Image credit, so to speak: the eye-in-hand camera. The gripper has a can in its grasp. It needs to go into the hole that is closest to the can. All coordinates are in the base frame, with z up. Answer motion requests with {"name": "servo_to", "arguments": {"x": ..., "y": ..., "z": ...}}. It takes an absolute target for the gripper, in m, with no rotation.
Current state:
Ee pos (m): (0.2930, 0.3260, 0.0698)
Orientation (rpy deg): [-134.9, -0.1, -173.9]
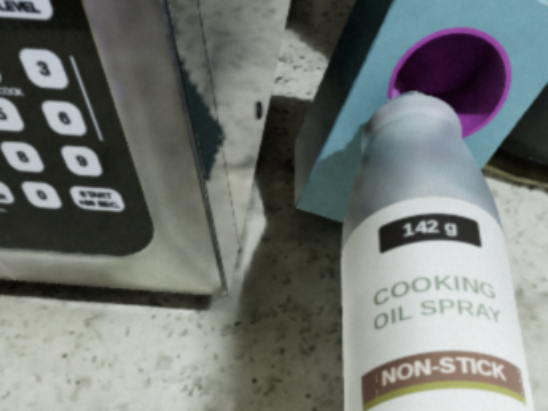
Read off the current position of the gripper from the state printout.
(0.2930, 0.3260, 0.0698)
